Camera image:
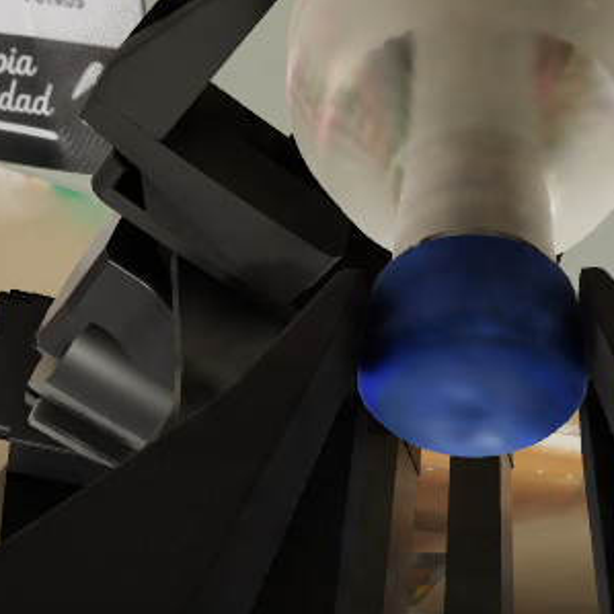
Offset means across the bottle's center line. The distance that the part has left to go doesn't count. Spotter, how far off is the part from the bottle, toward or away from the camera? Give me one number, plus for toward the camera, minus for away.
+1.7 mm
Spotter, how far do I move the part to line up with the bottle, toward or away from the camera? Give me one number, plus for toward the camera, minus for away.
-1.7 mm
